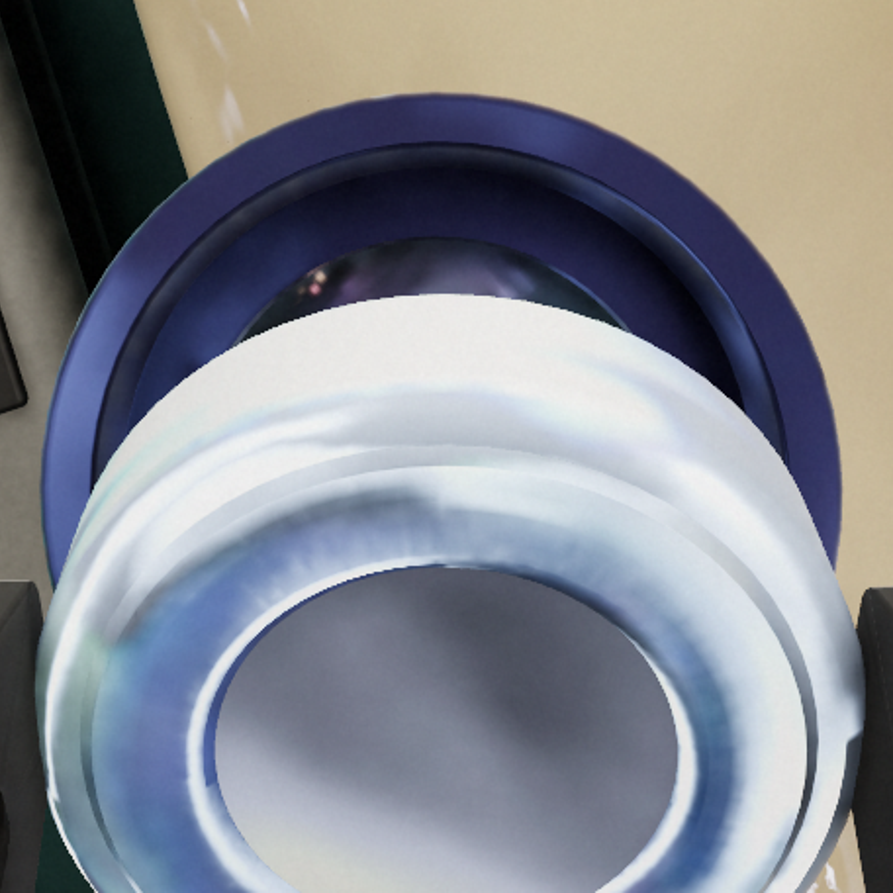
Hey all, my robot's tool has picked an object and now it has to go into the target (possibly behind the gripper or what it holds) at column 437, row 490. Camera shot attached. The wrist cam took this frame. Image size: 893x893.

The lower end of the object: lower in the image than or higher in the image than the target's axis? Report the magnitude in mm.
10.8 mm lower
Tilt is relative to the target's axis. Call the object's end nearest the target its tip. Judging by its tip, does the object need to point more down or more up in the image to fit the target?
down
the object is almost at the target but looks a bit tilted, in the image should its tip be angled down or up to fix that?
its tip should be angled down.
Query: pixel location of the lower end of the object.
(442, 640)
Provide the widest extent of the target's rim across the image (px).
698
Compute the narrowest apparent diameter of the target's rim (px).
686
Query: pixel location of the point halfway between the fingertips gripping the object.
(444, 647)
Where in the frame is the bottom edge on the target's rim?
(437, 842)
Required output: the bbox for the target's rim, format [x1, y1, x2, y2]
[92, 145, 785, 835]
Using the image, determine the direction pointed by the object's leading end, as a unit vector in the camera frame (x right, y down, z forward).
[0.04, -0.42, 0.90]
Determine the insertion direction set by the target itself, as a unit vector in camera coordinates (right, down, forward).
[0.05, 0.03, 1.00]
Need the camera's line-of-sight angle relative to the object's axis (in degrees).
36
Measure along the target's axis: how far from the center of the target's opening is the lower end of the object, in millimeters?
Hard to tell when looking along the axis: probably 11 to 27 mm. A look from the side would help.
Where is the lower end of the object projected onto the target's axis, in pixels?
(438, 503)
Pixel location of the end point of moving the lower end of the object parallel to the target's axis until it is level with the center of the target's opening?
(440, 612)
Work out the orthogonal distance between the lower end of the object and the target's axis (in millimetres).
10.8
